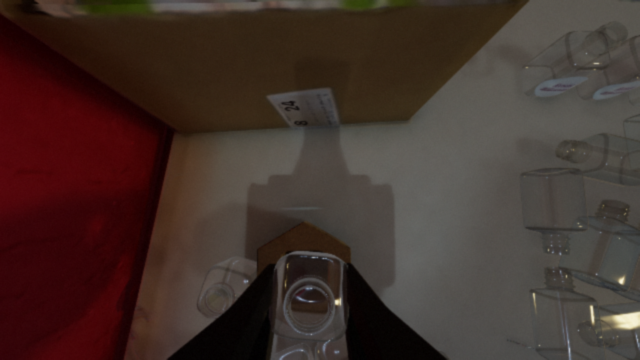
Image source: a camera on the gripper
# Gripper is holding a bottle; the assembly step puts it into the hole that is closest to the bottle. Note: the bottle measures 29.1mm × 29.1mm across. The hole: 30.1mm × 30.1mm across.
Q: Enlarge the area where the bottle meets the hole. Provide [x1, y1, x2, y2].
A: [210, 200, 370, 360]
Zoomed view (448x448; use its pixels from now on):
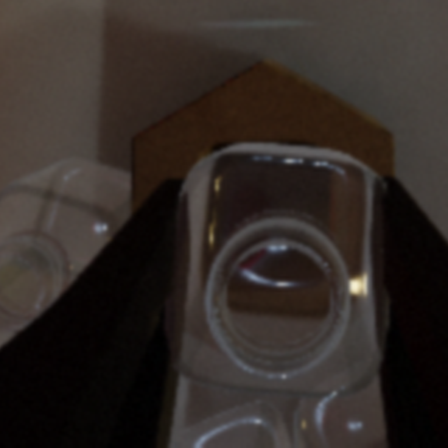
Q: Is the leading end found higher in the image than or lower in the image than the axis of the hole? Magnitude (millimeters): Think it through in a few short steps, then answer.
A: Leading end at (284, 226), hole at (263, 215)
Gap along the axis ≈ 20.3 mm
Pushed straight in, it lands at (287, 204)
Its miss has a component of 10.5 px toward the top of the picture
Scale that way ≈ 4.97 px/mm
Offset = 10.5 / 4.97 = 2.1 mm
=> Higher, 2.1 mm
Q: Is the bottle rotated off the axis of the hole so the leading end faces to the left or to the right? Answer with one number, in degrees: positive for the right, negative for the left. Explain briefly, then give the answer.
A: Leading end at (284, 226)
50 mm back along its center line: (279, 287)
If it were straight, that would be at (273, 326)
The difference has a component of 6.0 px to the right
At about 8.59 px/mm, that's 6.0 / 8.59 = 0.7 mm
Its tail end leans asin(0.7 / 50) = 1° that way, so its leading end points to the left
=> -1
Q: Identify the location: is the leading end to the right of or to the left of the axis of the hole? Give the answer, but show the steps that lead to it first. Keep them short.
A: Leading end at (284, 226), hole at (263, 215)
Gap along the axis ≈ 20.3 mm
Pushed straight in, it lands at (287, 204)
Its miss has a component of 24.1 px to the right
Scale that way ≈ 4.77 px/mm
Offset = 24.1 / 4.77 = 5.1 mm
=> Right
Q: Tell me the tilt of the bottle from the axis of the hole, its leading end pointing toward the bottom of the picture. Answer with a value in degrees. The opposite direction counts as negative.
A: 5
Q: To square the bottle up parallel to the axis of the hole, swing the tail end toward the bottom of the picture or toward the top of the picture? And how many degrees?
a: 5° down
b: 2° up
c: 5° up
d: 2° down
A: a
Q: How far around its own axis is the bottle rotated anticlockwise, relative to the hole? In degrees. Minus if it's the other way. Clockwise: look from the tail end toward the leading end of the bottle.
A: -6
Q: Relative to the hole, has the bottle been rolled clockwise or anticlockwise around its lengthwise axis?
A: Clockwise
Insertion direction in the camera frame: [0.00, 0.15, 0.99]
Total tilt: 5°
